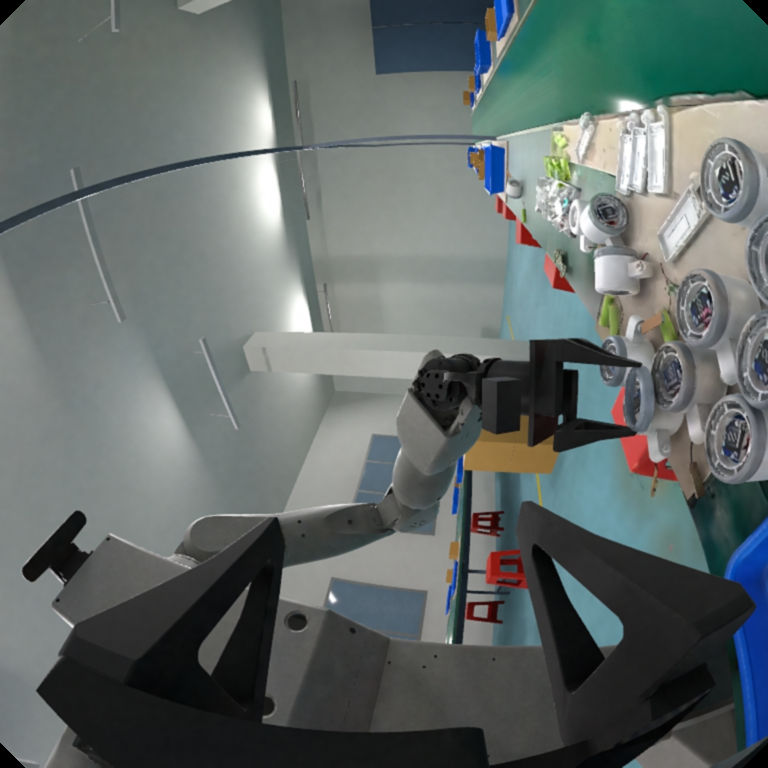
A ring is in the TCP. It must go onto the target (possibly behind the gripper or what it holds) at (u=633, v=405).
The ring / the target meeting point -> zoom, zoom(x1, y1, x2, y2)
zoom(600, 330, 710, 440)
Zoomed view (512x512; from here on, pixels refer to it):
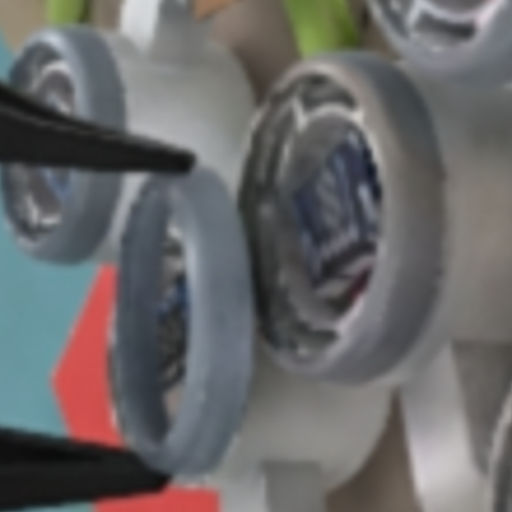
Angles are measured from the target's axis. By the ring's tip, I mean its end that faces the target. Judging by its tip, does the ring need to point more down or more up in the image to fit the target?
down
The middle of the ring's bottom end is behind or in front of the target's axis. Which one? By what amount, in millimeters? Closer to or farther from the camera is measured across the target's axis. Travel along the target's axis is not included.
In front, 33 mm
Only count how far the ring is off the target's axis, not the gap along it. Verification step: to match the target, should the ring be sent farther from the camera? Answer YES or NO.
YES
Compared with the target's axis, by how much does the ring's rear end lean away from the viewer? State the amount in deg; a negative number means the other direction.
10.7
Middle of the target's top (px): (157, 350)
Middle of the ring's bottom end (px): (201, 320)
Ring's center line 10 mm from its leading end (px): (156, 320)
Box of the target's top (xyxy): [105, 229, 216, 471]
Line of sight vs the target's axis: 60.8°
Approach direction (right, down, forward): [0.98, 0.06, -0.18]
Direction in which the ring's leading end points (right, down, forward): [0.93, 0.00, -0.36]
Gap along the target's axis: 8 mm
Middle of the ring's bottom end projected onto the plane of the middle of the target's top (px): (234, 322)
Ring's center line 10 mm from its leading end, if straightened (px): (160, 318)
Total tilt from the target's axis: 11.2°
